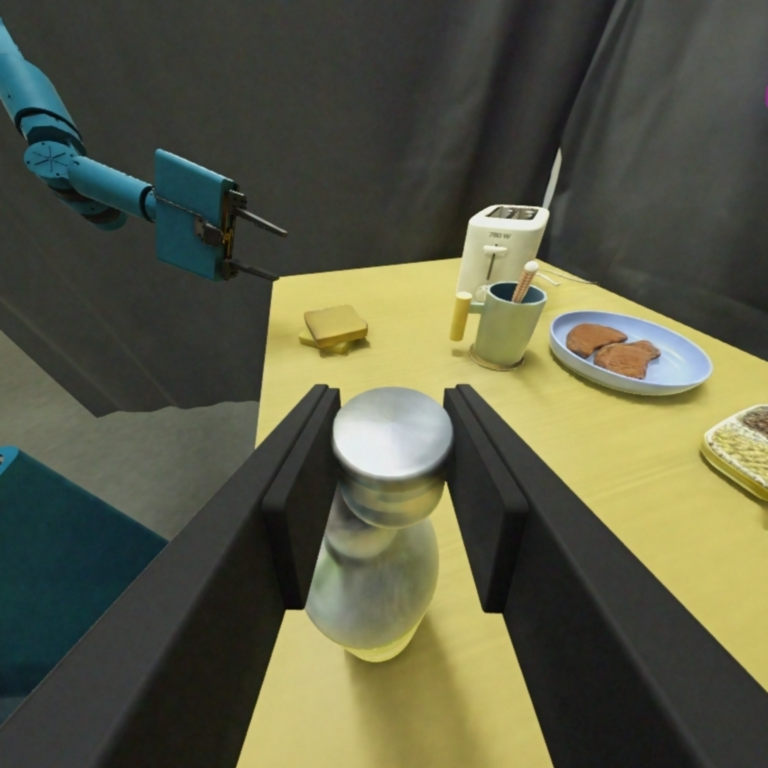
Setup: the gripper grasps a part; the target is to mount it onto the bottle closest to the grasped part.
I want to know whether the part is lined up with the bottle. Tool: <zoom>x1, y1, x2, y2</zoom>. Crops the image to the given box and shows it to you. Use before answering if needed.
<zoom>240, 340, 490, 590</zoom>
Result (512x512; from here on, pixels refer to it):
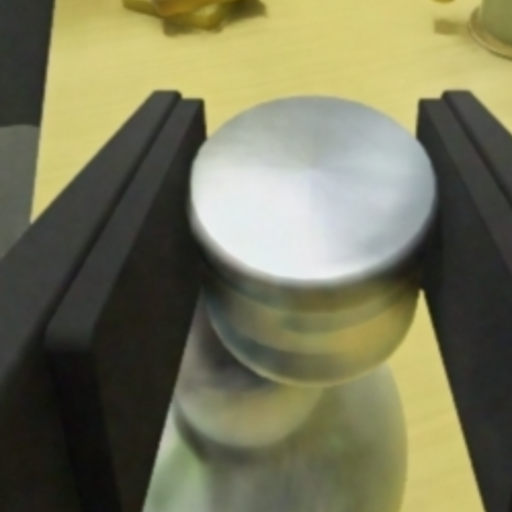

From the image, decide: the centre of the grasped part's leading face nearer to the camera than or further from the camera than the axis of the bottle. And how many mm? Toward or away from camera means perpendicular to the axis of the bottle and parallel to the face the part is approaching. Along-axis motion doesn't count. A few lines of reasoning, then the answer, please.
Leading end at [311, 281], bottle at [239, 299]
Gap along the axis ≈ 7.7 mm
Pushed straight on, it lands at [311, 307]
Its miss has a component of 16.7 px nearer to the camera
Scale that way ≈ 6.43 px/mm
Offset = 16.7 / 6.43 = 2.6 mm
Answer: 2.6 mm nearer

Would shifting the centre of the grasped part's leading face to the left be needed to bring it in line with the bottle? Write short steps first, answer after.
Leading end at [311, 281], bottle at [239, 299]
Gap along the axis ≈ 7.7 mm
Pushed straight on, it lands at [311, 307]
Its miss has a component of 70.6 px to the right
Scale that way ≈ 6.72 px/mm
Offset = 70.6 / 6.72 = 10.5 mm
Answer: yes

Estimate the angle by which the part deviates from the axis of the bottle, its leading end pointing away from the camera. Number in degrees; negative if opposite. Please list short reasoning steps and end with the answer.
If it were straight, the part would be seen about 28° from end-on
It's seen about 33° from end-on
Its top leans 33 - 28 = 5° further from the camera, so its leading end points nearer to the camera
Answer: -5

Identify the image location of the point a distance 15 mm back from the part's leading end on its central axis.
[311, 211]

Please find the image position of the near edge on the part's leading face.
[327, 391]

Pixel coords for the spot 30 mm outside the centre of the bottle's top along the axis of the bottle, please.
[217, 170]

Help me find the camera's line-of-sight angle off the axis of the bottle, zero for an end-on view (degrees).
28

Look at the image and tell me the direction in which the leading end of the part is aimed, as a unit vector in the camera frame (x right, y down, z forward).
[0.02, 0.79, 0.61]

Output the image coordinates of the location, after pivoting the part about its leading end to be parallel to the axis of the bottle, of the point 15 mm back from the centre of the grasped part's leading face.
[311, 218]

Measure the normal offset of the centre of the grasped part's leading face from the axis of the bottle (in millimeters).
10.8
